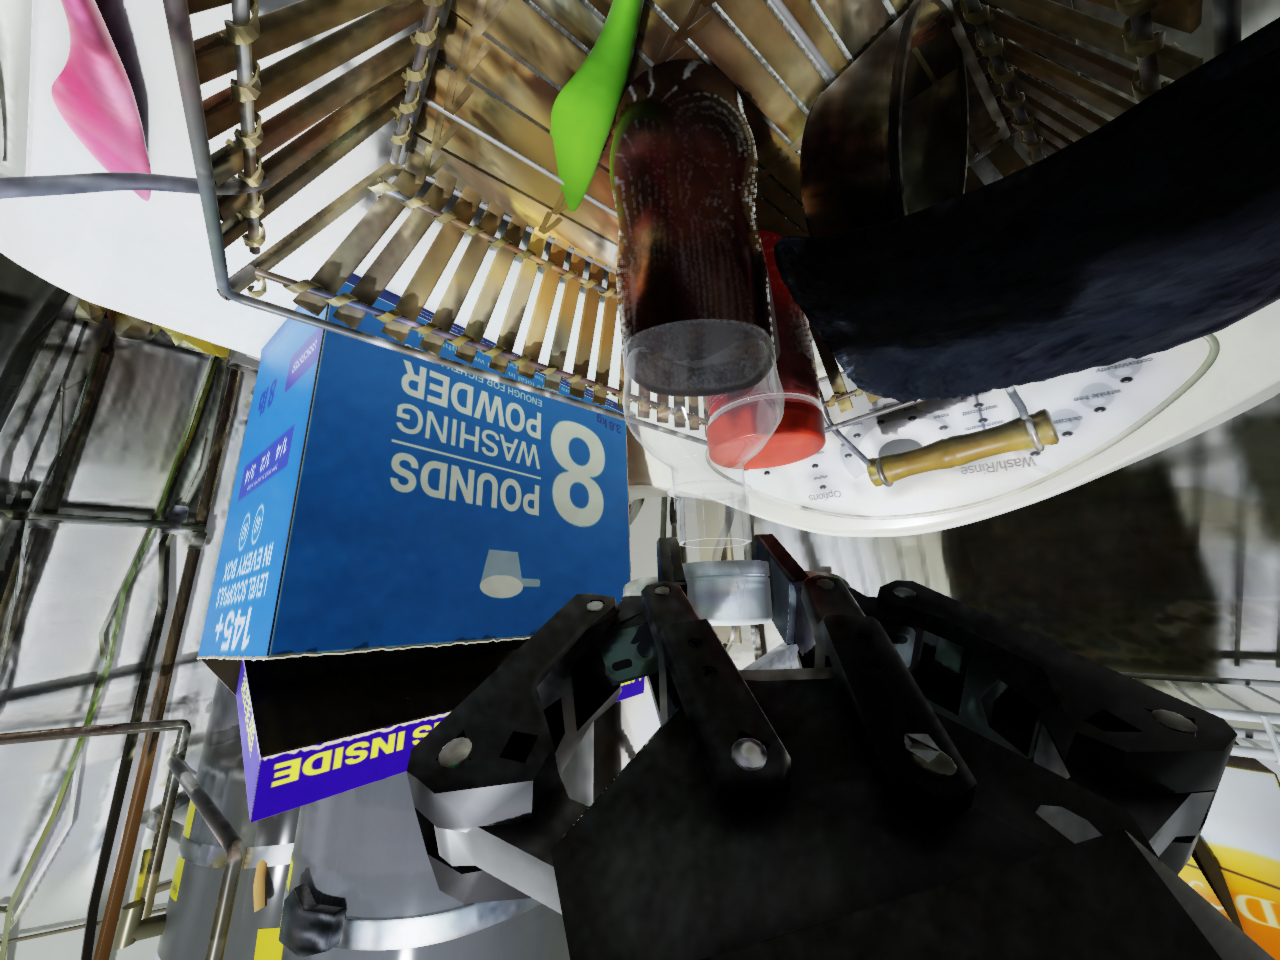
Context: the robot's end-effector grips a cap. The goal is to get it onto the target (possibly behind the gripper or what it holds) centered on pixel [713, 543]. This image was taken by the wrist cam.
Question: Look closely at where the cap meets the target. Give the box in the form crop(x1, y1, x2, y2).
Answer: crop(670, 500, 810, 640)
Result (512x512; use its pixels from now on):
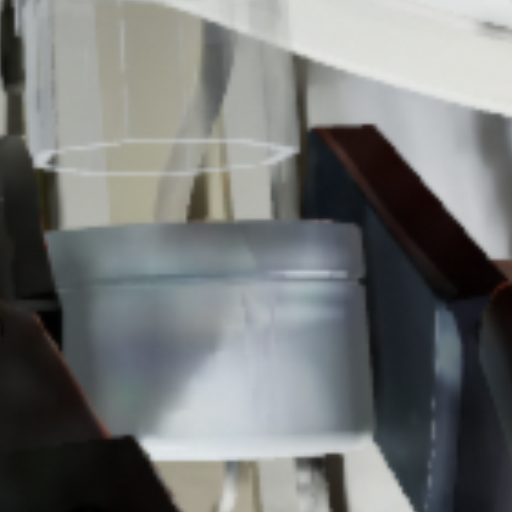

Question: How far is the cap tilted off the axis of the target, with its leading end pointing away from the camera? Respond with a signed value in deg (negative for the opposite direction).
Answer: -1

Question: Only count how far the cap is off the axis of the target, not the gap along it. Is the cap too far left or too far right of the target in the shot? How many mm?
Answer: Right, 2.4 mm

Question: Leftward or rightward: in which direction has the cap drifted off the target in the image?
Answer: Rightward

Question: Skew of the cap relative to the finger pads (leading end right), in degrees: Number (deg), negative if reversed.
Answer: 1

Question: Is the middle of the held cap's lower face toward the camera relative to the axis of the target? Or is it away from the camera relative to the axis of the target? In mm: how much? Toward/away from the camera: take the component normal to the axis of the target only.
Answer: Hard to tell from this view: probably between 9.0 mm toward and 3.0 mm away. A closer look or another angle would help.
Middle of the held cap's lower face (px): x=189, y=233
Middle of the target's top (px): x=159, y=158
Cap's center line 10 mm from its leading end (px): x=197, y=342
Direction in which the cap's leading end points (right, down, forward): [-0.02, -0.97, 0.26]
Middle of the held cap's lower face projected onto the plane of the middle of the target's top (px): x=184, y=152
